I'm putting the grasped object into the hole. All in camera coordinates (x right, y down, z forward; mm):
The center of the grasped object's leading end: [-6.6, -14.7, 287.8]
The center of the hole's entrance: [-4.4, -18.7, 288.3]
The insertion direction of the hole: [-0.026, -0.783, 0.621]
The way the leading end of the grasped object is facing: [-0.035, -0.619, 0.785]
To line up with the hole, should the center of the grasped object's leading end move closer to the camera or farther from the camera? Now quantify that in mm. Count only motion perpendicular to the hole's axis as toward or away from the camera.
Closer, 2.0 mm

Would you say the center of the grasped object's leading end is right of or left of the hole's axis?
Left

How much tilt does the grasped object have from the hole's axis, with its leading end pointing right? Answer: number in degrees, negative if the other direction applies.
-1

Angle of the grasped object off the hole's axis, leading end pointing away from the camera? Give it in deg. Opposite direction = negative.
+13
